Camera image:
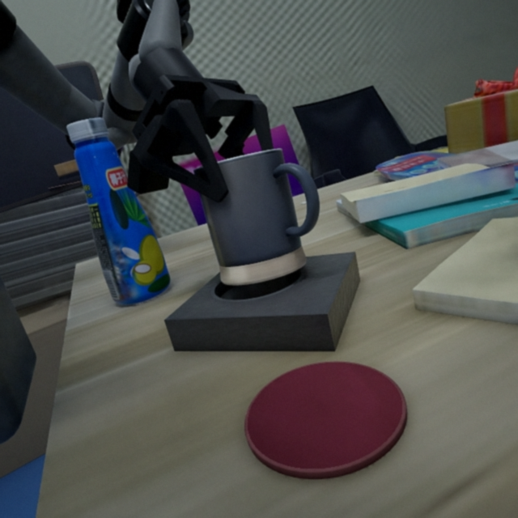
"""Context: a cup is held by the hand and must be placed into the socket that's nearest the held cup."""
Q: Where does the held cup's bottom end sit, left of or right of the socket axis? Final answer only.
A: right
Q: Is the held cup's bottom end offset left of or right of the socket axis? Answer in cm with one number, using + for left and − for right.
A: -0.8
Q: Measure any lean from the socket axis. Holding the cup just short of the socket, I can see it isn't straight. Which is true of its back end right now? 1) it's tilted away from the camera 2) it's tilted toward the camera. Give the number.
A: 1
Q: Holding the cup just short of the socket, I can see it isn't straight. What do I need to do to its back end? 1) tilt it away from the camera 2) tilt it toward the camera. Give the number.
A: 2
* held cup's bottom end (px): (264, 271)
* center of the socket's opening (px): (257, 280)
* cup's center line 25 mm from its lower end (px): (257, 246)
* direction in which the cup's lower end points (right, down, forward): [0.24, 0.95, 0.18]
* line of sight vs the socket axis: 70°
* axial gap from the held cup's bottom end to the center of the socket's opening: 0.7 cm
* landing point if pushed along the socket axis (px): (265, 278)
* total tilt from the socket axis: 6°
